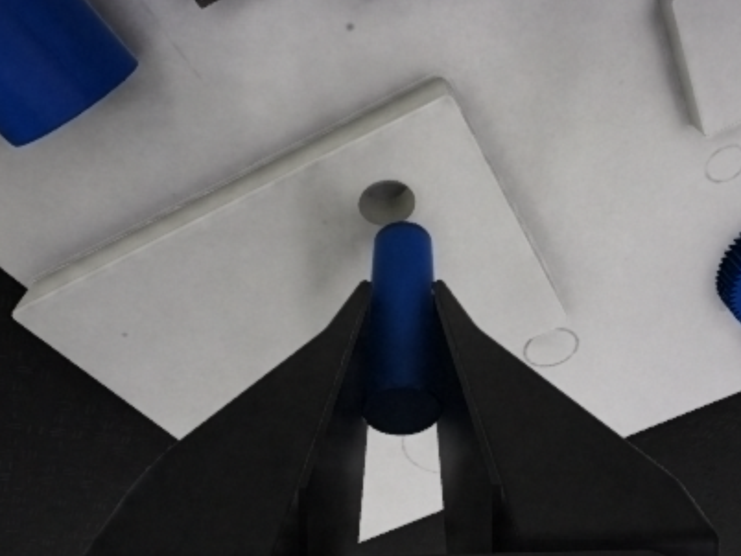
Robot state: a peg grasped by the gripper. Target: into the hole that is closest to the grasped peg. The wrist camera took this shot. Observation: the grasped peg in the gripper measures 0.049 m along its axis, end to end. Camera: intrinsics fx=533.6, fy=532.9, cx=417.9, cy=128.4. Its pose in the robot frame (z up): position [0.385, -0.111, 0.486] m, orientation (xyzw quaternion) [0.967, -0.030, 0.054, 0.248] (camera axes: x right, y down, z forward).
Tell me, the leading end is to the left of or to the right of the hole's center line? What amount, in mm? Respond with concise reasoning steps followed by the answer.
Leading end at (402, 243), hole at (387, 204)
Gap along the axis ≈ 15.2 mm
Pushed straight in, it lands at (398, 209)
Its miss has a component of 10.2 px right
Scale that way ≈ 3.35 px/mm
Offset = 10.2 / 3.35 = 3.0 mm
=> right, 3.0 mm

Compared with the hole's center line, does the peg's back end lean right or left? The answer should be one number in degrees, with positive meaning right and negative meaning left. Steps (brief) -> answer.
Leading end at (402, 243)
30 mm back along its center line: (403, 331)
If it were straight, that would be at (415, 331)
The difference has a component of 12.2 px left
At about 4.42 px/mm, that's 12.2 / 4.42 = 2.8 mm
Its back end leans asin(2.8 / 30) = 5° that way, so its leading end points right
=> -5

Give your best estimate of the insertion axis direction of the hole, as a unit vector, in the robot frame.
[0.00, 0.00, -1.00]

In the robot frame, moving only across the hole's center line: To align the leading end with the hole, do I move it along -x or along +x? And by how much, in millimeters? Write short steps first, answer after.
Move right ≈ -3.1 mm, along [1.00, 0.05, 0.00]
Move to the far side ≈ -2.6 mm, along [0.05, -1.00, 0.00]
x: -3.1 × 1.0 + -2.6 × 0.05 = -3.2 mm
=> -x, 3.2 mm

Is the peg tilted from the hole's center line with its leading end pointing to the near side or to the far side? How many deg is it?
far side, 1°

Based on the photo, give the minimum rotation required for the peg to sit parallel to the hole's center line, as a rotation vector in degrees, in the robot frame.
[0, 5, 0]

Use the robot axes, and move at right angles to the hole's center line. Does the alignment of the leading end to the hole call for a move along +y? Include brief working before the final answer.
Move right ≈ -3.1 mm, along [1.00, 0.05, 0.00]
Move to the far side ≈ -2.6 mm, along [0.05, -1.00, 0.00]
y: -3.1 × 0.05 + -2.6 × -1.0 = 2.4 mm
=> yes

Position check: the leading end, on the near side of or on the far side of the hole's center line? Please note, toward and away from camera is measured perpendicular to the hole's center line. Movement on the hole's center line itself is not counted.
far side

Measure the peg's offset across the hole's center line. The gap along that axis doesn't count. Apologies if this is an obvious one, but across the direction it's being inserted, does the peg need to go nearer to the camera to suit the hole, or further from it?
nearer

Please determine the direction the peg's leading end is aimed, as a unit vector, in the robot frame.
[0.09, -0.01, -1.00]
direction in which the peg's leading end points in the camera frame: [-0.03, -0.48, 0.88]
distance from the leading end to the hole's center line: 4.0 mm
